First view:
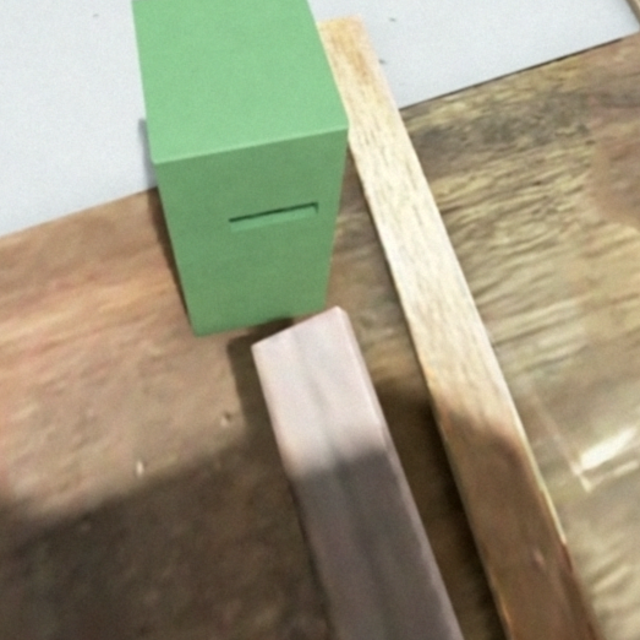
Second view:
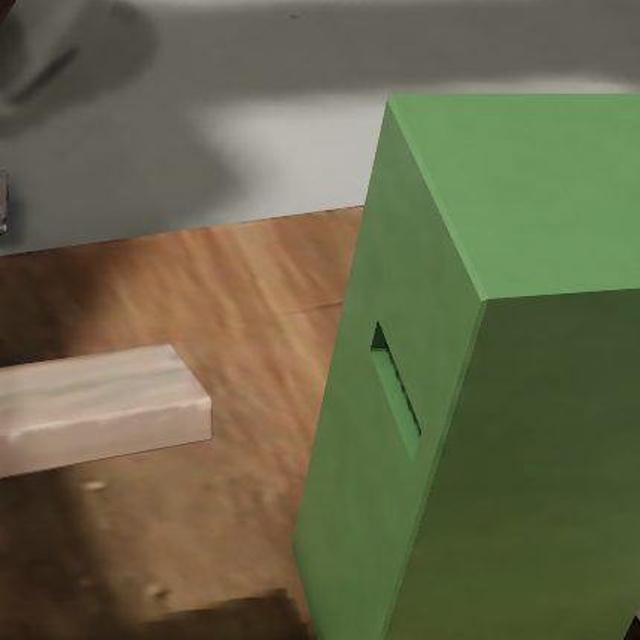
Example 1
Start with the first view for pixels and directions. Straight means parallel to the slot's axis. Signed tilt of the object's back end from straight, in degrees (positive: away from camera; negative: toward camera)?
+2°
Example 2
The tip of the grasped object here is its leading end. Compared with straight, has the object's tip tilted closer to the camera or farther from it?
Closer to the camera.
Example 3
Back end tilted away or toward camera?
away
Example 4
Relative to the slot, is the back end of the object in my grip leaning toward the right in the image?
Yes
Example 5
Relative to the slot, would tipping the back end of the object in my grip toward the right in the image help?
No
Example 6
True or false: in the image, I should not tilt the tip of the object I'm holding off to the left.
True
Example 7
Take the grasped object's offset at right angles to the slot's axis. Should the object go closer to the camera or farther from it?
Farther
